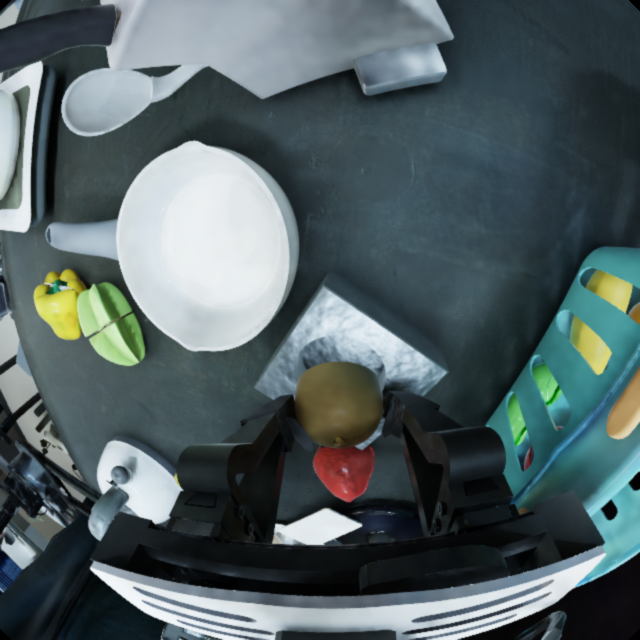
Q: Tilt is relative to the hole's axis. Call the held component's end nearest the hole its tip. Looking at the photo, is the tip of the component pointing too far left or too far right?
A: It's pointing too far left.
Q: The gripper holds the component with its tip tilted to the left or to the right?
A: The tip is tilted to the left.
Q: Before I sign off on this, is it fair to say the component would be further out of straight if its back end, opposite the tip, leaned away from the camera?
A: Yes
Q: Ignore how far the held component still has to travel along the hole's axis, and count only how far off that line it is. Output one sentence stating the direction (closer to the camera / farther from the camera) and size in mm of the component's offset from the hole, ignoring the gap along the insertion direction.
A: The component is 2.8 mm farther from the camera.
